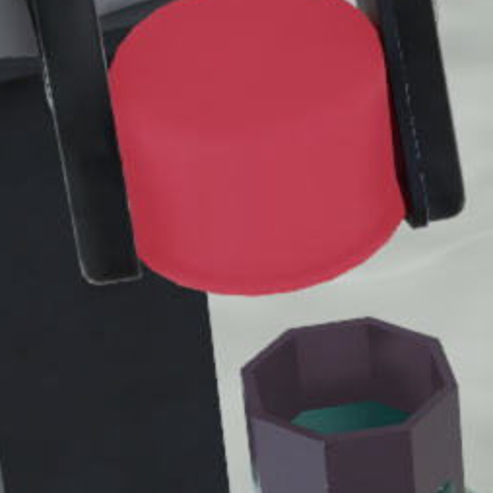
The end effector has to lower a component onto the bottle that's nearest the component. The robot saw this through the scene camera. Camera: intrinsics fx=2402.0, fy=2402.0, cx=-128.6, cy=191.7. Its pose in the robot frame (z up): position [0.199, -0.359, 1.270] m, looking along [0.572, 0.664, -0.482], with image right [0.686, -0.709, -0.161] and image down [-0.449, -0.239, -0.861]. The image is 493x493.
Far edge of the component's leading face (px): [256, 112]
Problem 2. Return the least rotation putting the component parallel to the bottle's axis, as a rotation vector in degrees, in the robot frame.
[-5, 9, 0]
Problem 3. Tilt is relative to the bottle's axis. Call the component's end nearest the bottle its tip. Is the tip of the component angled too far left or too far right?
Too far right
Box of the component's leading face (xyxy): [120, 111, 410, 299]
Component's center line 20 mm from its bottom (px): [243, 62]
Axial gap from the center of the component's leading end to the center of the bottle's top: 25.6 mm
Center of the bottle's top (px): [345, 376]
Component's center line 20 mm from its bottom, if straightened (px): [248, 45]
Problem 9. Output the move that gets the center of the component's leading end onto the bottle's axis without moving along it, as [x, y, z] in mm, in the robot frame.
[5.3, -5.6, 0.0]
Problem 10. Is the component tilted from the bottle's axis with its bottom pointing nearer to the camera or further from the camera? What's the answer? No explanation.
Further
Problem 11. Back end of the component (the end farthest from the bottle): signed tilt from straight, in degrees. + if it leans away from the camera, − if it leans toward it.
-10°
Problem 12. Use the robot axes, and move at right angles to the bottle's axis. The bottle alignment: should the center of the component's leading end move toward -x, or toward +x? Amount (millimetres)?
+x, 5.3 mm
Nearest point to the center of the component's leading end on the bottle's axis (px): [331, 191]
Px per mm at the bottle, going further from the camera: 4.8
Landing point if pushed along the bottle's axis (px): [281, 384]
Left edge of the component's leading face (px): [119, 216]
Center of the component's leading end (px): [263, 200]
